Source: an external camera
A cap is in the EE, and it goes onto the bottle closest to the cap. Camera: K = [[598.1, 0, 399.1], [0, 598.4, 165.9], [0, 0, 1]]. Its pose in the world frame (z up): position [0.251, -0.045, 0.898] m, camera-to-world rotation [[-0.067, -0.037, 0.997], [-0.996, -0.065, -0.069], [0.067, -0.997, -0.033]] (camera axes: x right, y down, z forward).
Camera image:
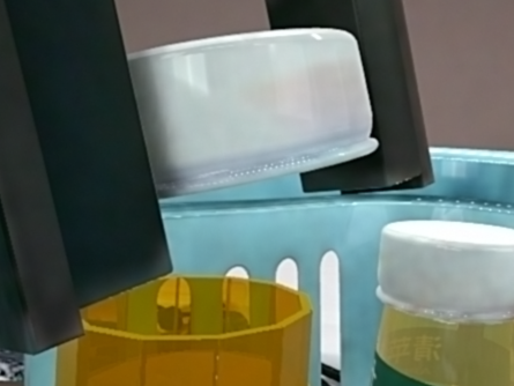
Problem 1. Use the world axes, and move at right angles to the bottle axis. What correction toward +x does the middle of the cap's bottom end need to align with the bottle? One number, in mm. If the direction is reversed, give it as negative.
-3.2

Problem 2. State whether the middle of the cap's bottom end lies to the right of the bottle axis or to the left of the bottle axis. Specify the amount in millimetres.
right, 6.1 mm

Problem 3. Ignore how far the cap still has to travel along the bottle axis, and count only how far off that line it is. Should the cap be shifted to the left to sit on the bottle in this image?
Yes

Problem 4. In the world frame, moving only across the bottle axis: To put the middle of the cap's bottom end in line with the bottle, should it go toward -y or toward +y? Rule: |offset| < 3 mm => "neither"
+y

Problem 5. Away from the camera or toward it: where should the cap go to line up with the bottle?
Toward it

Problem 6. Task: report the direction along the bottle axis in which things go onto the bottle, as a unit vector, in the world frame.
[0.00, 0.00, -1.00]

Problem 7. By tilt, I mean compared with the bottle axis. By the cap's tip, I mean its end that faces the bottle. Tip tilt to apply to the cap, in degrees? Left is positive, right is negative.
+15°

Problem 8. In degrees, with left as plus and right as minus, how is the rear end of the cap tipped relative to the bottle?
+15°

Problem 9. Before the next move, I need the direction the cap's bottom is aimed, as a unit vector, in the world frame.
[0.06, -0.25, -0.97]
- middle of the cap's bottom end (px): (246, 172)
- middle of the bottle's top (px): (195, 301)
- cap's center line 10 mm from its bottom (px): (232, 104)
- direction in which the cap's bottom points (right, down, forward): [0.18, 0.98, 0.11]
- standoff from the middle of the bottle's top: 18.4 mm
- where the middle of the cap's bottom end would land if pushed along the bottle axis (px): (239, 297)
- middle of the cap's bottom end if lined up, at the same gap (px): (202, 170)
